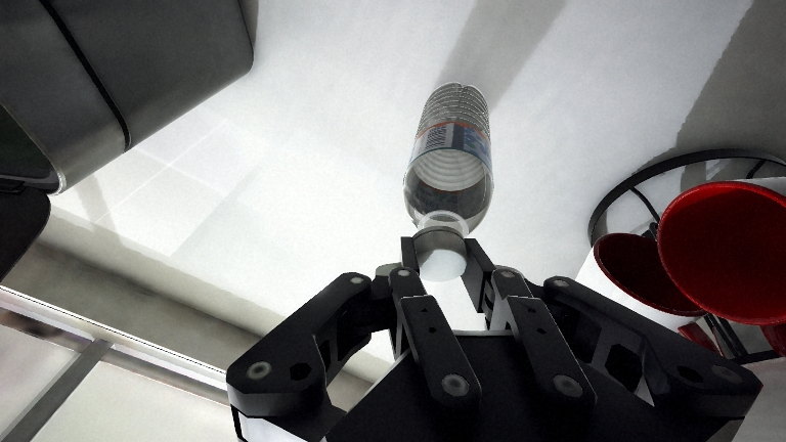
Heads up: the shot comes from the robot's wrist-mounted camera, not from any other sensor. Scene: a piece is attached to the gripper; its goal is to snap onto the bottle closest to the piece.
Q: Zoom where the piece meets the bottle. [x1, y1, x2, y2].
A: [380, 140, 520, 280]
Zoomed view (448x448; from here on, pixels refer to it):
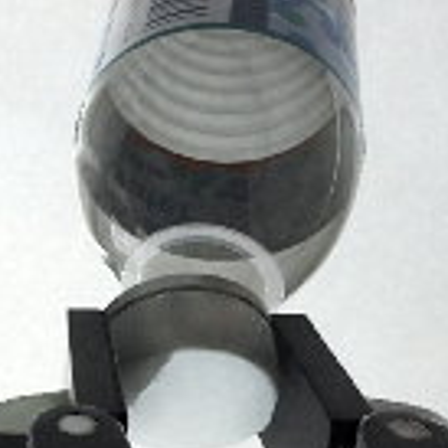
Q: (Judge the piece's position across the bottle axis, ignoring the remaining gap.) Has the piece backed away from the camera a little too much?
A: No
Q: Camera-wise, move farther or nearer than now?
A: Farther
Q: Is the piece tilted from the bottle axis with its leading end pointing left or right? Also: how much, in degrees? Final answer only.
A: 10° left
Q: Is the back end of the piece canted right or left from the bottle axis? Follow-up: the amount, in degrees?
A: 10° right
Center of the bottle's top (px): (201, 290)
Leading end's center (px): (182, 336)
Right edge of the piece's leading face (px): (272, 336)
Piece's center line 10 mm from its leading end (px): (187, 381)
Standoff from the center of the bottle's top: 27.1 mm
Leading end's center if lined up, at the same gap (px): (189, 394)
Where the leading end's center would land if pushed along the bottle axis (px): (195, 232)
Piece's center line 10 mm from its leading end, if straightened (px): (177, 381)
